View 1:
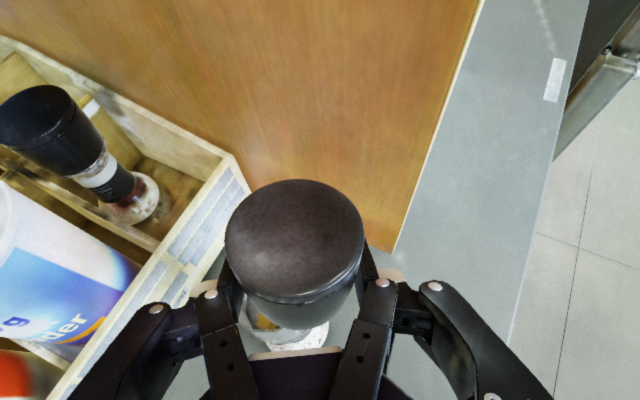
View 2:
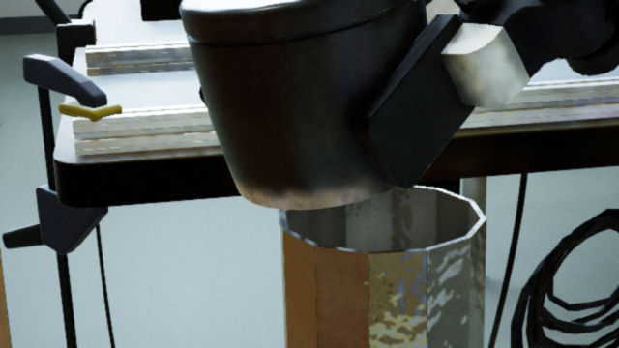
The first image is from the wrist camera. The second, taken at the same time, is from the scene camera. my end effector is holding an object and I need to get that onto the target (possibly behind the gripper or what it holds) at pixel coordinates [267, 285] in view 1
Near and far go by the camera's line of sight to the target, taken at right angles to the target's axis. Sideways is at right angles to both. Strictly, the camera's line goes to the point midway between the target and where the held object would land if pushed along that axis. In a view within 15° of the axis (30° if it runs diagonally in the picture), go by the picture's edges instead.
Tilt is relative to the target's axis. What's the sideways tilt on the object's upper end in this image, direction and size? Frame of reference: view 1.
Right, 8°
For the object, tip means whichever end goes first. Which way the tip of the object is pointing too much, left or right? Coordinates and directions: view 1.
It points too much to the left.
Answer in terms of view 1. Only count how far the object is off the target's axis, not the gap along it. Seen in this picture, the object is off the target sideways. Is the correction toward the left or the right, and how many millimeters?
Toward the left, 16.2 mm
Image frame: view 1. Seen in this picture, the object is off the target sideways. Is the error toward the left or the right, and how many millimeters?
Toward the right, 16.2 mm
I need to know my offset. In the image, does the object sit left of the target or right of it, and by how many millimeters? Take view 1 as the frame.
Right of it, 16.2 mm
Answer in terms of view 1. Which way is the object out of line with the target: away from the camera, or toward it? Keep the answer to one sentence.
It is out of line toward the camera.
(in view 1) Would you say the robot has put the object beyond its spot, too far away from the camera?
No
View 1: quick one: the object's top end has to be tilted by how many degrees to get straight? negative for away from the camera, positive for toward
+7°
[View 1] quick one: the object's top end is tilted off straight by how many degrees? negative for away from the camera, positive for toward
-7°
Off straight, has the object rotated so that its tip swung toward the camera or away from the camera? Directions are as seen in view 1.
Toward the camera
